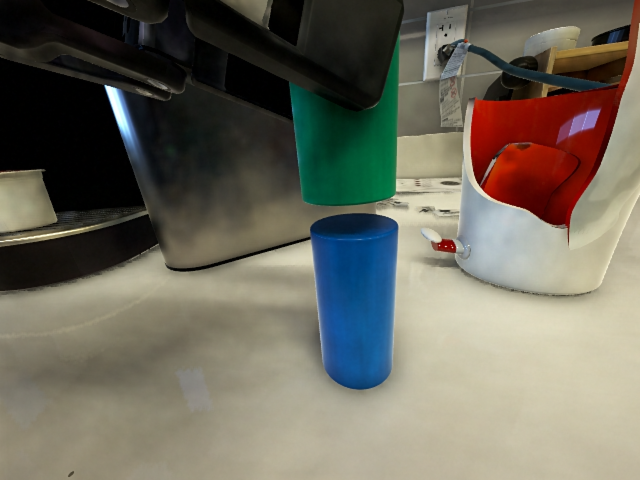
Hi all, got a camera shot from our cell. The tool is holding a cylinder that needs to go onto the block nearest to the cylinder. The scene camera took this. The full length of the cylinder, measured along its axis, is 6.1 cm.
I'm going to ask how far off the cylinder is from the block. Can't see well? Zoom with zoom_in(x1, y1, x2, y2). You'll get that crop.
zoom_in(240, 70, 470, 300)
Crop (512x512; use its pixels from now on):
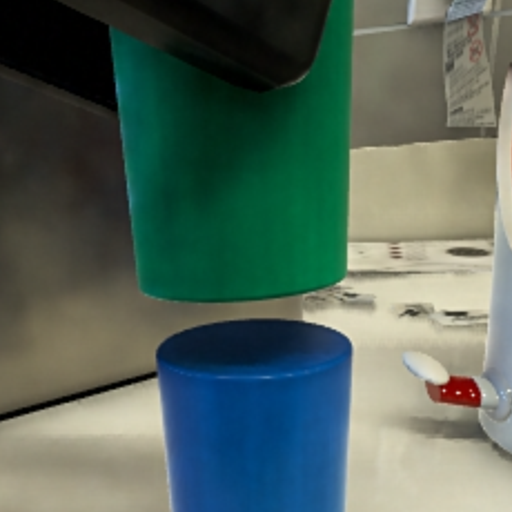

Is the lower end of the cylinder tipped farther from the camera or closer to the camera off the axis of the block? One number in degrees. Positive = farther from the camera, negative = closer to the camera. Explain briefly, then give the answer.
If it were straight, the cylinder would be seen about 80° from end-on
It's seen about 80° from end-on
Its rear end leans 80 - 80 = 0°
=> 0

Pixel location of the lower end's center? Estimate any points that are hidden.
(240, 281)

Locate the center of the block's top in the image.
(251, 341)

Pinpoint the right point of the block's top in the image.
(352, 338)

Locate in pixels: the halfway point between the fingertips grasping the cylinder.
(231, 25)

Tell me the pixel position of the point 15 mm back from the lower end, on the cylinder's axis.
(235, 171)

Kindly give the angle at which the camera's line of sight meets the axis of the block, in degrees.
73

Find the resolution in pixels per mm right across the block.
6.6

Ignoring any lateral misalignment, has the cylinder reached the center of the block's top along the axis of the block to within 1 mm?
no

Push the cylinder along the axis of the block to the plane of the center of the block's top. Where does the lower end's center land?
(242, 344)

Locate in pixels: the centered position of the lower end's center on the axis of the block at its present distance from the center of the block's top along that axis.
(249, 279)
